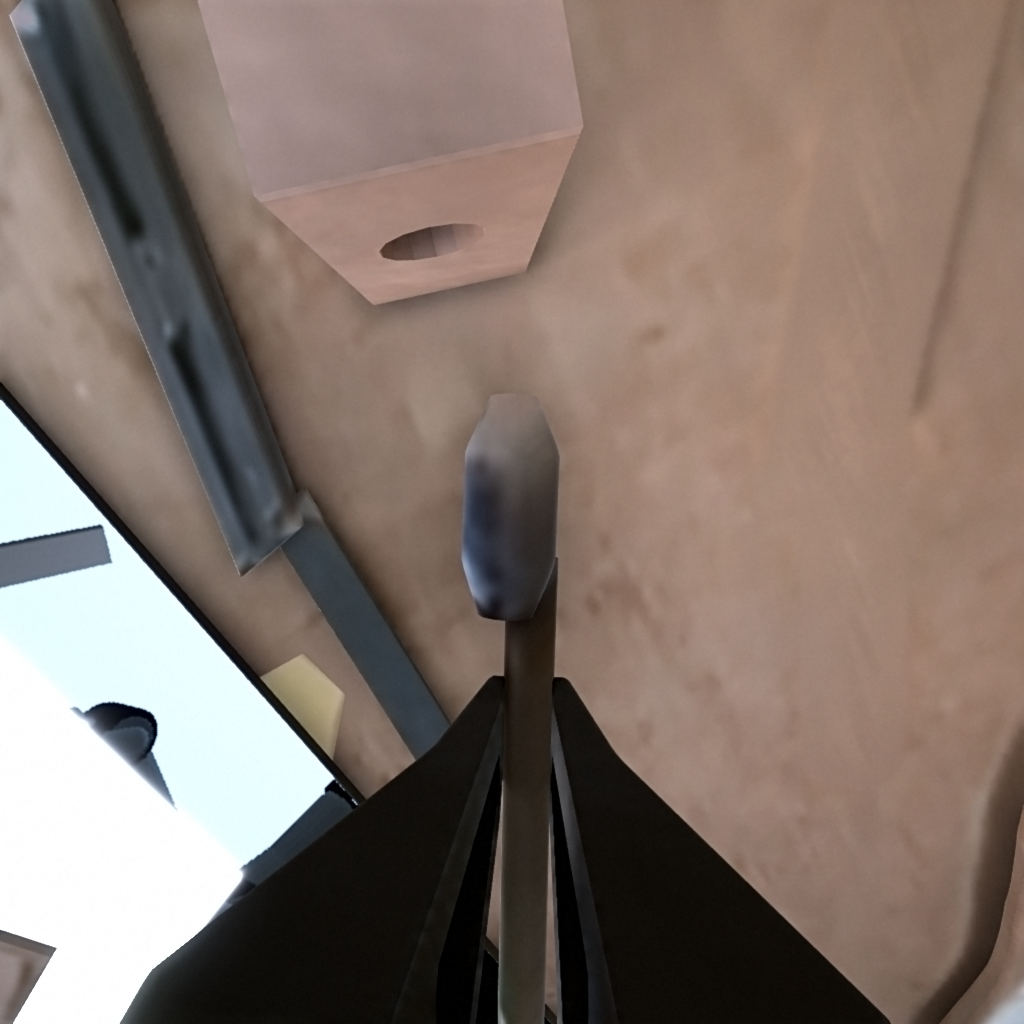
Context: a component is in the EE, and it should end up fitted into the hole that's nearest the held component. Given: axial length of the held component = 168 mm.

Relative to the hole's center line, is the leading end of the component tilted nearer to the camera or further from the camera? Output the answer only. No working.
further

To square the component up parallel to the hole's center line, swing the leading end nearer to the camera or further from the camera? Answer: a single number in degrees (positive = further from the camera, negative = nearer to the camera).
-10

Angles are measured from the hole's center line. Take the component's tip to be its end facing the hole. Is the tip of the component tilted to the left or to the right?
The tip is tilted to the right.

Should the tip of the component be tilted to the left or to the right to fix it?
The tip should be tilted to the left.

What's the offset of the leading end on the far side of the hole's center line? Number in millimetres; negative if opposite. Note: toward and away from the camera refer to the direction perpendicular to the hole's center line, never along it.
-3.6

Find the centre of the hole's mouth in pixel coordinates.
[433, 243]

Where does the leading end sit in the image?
[514, 397]

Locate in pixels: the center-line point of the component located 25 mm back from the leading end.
[510, 529]

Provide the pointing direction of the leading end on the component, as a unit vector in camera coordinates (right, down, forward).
[0.03, -1.00, -0.04]

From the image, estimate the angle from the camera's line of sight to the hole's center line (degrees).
75

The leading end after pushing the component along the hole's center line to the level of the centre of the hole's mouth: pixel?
[478, 227]

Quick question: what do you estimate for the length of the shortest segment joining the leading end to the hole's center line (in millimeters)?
9.3
